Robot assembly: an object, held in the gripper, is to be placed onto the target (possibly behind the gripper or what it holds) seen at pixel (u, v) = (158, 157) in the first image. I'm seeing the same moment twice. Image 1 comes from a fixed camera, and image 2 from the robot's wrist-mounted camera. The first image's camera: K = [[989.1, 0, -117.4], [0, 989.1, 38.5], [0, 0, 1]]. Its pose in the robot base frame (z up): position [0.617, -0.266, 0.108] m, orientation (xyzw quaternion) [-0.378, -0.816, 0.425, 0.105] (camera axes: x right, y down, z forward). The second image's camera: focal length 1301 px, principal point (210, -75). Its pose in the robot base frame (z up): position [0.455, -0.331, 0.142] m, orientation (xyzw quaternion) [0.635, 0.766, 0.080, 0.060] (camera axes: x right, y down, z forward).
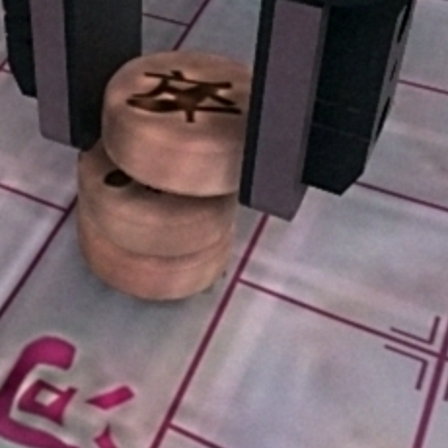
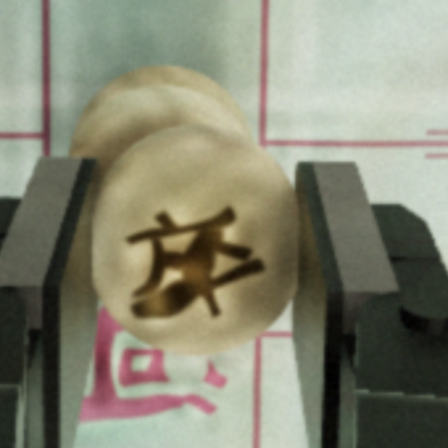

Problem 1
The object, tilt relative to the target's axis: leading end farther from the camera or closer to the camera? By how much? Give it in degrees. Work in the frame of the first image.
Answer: 9° closer
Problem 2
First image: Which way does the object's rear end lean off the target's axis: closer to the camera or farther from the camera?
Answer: farther
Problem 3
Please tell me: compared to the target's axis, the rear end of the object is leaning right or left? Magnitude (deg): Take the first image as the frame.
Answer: 3° right
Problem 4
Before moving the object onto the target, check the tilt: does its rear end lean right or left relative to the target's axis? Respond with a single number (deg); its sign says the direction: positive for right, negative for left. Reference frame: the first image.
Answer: +3
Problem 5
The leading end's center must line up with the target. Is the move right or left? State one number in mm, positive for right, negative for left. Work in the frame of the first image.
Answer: -4.0
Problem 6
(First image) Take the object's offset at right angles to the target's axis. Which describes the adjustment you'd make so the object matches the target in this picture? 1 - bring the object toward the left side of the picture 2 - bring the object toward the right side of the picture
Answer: 1
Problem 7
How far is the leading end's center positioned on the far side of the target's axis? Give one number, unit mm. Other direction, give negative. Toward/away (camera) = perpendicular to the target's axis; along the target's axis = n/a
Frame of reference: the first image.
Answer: -2.0
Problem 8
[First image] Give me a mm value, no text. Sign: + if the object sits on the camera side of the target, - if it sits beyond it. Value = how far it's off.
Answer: 2.0
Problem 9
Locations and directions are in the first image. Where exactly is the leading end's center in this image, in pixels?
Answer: (186, 146)
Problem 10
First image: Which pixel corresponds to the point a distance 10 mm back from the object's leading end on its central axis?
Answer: (192, 91)
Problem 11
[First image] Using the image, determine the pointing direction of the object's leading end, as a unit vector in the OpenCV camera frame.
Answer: [0.07, 0.86, 0.51]
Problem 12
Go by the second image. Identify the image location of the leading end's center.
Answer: (196, 225)
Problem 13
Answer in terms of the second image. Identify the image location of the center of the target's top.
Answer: (160, 205)
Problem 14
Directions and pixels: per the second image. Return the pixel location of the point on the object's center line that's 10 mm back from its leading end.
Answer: (195, 250)
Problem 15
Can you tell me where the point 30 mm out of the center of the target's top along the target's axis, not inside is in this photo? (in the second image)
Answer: (151, 327)
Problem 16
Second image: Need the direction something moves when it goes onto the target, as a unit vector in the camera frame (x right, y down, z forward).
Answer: [-0.01, -0.20, 0.98]
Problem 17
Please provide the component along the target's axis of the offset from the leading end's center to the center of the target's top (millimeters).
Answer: 4.8
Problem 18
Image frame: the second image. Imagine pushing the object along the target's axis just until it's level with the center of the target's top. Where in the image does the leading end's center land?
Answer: (196, 209)
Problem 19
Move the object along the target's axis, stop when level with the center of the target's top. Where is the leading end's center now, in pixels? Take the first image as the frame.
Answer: (184, 168)
